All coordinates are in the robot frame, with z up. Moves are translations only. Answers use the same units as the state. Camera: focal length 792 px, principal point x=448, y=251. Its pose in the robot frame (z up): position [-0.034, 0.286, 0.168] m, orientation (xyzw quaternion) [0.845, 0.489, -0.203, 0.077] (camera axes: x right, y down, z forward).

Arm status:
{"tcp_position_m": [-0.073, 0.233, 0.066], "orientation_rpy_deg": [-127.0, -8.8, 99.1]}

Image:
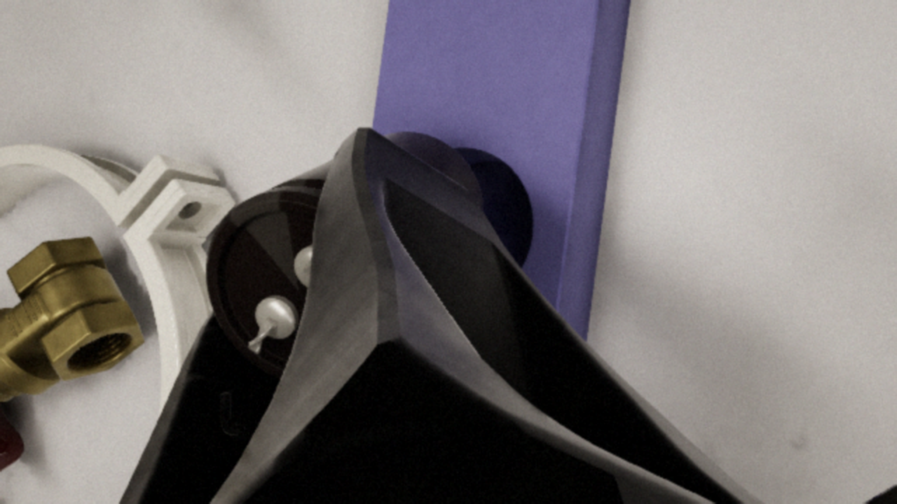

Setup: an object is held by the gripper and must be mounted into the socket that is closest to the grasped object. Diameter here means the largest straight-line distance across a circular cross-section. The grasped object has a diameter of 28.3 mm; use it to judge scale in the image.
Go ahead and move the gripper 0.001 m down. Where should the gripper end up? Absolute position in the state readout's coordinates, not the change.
[-0.073, 0.233, 0.065]
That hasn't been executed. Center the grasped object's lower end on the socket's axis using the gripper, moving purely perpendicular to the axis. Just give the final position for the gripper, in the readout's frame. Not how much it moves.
[-0.068, 0.235, 0.066]
